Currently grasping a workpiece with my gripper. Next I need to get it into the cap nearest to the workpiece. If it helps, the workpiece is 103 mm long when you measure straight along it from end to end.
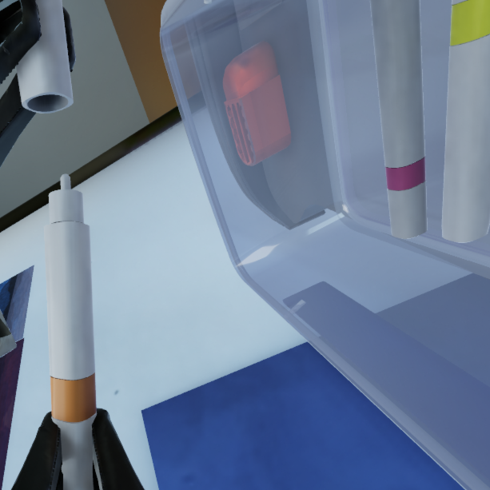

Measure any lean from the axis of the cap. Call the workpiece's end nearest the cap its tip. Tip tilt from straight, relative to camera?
12° away from the camera.
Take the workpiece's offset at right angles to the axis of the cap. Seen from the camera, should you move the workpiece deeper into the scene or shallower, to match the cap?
Shallower
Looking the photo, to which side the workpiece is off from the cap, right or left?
Right
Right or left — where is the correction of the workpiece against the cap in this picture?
Left
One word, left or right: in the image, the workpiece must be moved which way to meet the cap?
left
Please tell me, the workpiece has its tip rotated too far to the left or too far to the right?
Too far to the right.
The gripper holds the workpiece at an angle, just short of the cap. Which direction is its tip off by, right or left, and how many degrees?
Right, 5 degrees
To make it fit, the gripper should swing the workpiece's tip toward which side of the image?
Left
